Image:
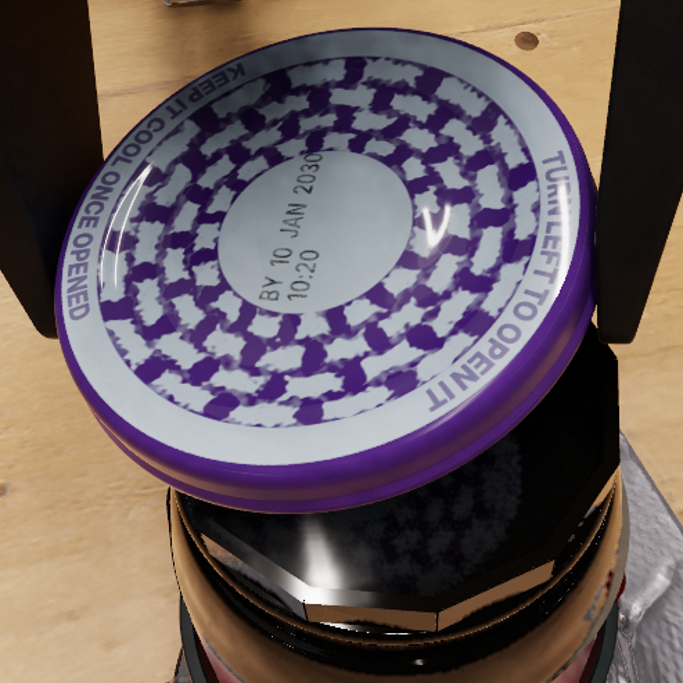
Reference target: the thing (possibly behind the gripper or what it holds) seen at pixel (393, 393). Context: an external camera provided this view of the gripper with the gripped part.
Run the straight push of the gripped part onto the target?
Not yet. Tilt the gripped part's upper end 12° right, pivoting on its bottom. Shift the gripped part 6.9 mm right and 10.1 mm towards the camera. Then slide it straight on.

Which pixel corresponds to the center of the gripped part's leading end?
(329, 261)

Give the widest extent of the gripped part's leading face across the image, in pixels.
551

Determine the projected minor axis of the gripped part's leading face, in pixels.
432

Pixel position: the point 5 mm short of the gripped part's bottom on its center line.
(317, 237)

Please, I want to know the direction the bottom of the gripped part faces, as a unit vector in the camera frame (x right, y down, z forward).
[0.20, 0.49, 0.85]

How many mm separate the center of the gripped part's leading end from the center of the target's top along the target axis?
15.6 mm

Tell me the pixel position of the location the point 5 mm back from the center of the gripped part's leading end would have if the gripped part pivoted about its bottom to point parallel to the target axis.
(326, 235)

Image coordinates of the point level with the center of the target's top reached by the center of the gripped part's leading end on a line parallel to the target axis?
(336, 334)
